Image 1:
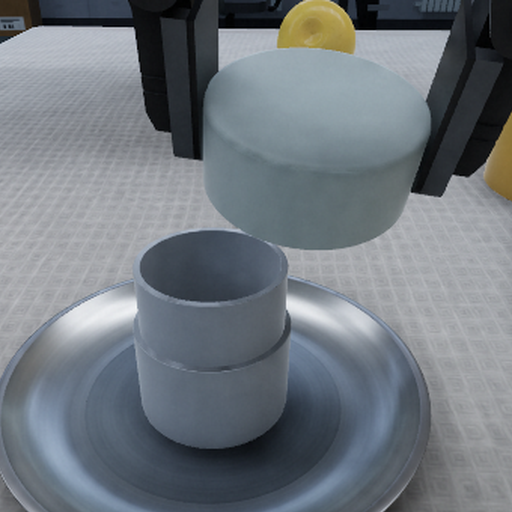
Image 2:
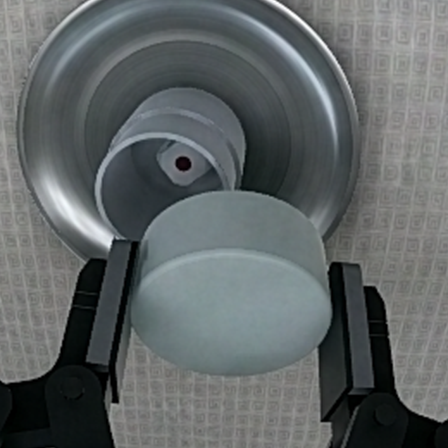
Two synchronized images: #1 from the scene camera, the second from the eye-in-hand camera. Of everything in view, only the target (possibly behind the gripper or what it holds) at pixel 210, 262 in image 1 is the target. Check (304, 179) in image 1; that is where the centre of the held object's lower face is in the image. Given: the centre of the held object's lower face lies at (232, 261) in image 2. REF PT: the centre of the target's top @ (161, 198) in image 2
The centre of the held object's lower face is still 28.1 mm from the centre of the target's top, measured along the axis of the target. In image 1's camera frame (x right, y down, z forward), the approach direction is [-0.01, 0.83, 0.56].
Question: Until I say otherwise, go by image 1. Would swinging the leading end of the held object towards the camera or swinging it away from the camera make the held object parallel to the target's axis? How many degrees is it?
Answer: 15° towards

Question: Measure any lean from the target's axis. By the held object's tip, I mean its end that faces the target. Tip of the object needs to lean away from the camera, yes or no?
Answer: No

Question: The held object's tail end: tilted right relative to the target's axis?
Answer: yes

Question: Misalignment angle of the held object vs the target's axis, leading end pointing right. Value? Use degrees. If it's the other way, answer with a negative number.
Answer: -3

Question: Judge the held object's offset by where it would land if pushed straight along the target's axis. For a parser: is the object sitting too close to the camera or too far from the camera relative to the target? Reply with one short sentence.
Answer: It is too close to the camera.

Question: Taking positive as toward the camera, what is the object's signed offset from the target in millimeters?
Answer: +6 mm

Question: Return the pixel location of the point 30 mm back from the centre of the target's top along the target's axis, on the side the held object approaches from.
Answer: (208, 162)

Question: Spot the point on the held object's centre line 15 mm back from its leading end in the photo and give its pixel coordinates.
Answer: (313, 128)

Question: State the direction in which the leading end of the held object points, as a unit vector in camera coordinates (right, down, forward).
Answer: [-0.05, 0.65, 0.76]

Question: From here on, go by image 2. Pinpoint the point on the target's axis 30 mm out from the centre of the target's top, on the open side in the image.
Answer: (141, 243)

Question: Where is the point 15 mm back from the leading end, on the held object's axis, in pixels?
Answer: (230, 302)

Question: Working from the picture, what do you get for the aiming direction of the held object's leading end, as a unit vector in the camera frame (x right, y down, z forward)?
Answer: [0.09, -0.64, 0.76]

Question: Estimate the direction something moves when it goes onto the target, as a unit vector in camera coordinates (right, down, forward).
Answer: [0.16, -0.41, 0.90]

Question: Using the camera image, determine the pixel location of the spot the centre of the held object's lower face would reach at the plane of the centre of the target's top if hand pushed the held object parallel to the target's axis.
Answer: (238, 216)

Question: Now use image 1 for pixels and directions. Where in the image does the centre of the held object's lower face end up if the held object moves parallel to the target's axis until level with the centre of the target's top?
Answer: (297, 274)

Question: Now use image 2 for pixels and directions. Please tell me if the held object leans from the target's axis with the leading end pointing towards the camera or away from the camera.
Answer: towards

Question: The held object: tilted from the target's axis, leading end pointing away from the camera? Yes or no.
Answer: no
